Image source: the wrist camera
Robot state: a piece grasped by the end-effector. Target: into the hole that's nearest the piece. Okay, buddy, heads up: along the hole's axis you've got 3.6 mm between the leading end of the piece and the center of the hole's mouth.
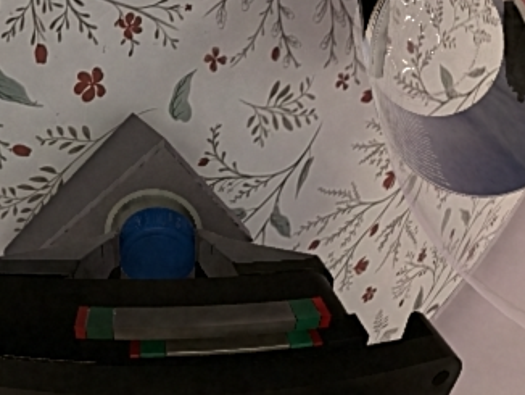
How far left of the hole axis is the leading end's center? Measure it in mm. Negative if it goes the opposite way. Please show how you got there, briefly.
Leading end at (157, 239), hole at (153, 235)
Gap along the axis ≈ 3.6 mm
Pushed straight in, it lands at (157, 235)
Its miss has a component of 4.3 px right
Scale that way ≈ 2.53 px/mm
Offset = 4.3 / 2.53 = 1.7 mm
=> -1.7
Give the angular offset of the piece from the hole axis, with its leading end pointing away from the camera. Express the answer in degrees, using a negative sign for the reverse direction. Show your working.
If it were straight, the piece would be seen about 27° from end-on
It's seen about 37° from end-on
Its rear end leans 37 - 27 = 10° away from the camera, so its leading end points toward the camera
=> -10
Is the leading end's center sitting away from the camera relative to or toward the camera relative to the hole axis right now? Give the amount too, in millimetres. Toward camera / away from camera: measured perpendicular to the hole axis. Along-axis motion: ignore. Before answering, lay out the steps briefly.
Leading end at (157, 239), hole at (153, 235)
Gap along the axis ≈ 3.6 mm
Pushed straight in, it lands at (157, 235)
Its miss has a component of 0.3 px away from the camera
Scale that way ≈ 2.25 px/mm
Offset = 0.3 / 2.25 = 0.1 mm
=> Away, 0.1 mm
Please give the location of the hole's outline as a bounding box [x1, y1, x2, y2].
[110, 194, 197, 271]
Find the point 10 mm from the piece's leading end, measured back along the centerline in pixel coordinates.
(157, 255)
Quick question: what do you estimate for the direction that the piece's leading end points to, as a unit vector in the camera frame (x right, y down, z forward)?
[0.00, -0.42, 0.91]
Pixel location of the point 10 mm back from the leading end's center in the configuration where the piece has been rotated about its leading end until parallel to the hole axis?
(156, 252)
